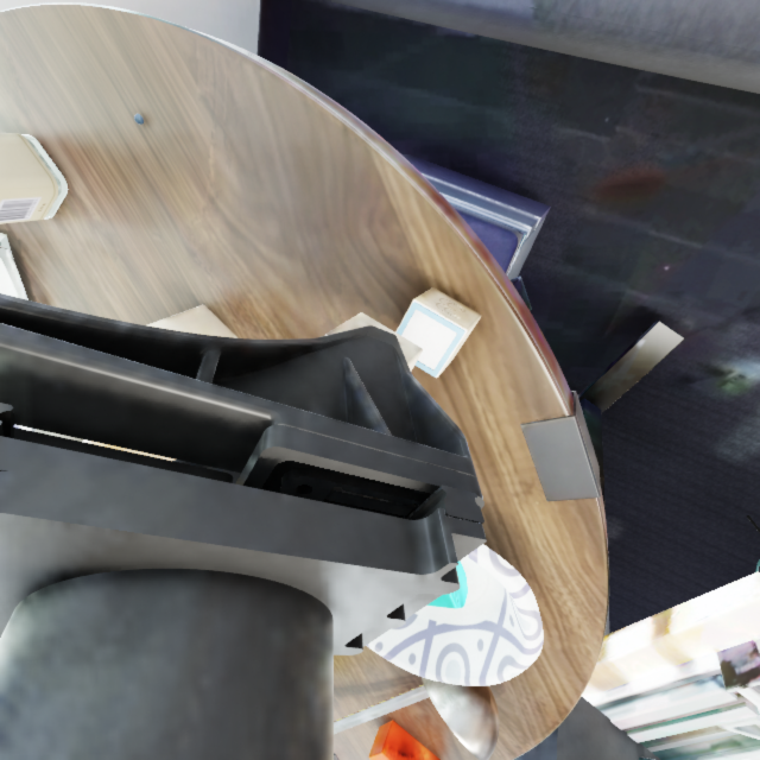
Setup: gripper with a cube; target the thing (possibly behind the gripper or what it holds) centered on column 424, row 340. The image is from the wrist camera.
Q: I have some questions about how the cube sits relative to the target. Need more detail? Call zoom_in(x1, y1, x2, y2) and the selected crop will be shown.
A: zoom_in(350, 260, 530, 440)
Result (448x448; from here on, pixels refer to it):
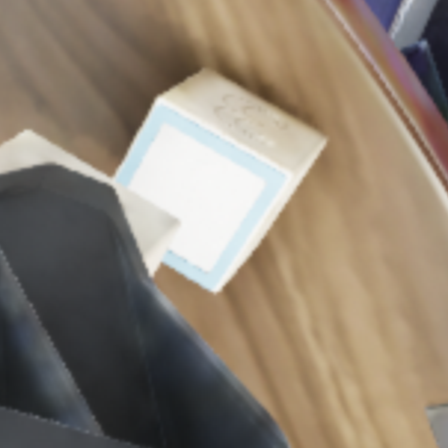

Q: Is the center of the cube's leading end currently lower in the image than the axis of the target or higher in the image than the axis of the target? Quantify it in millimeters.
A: Higher, 0.5 mm

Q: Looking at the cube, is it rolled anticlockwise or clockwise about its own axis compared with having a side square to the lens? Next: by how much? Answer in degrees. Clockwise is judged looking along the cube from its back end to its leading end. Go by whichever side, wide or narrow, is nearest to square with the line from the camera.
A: Anticlockwise, 16°

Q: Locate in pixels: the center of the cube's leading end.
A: (71, 241)

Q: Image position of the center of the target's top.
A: (185, 200)

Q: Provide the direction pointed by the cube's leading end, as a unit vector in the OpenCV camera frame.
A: [0.39, -0.44, 0.81]

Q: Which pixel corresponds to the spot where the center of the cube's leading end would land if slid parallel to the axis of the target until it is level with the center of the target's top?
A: (127, 189)

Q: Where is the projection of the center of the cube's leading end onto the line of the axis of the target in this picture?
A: (136, 255)
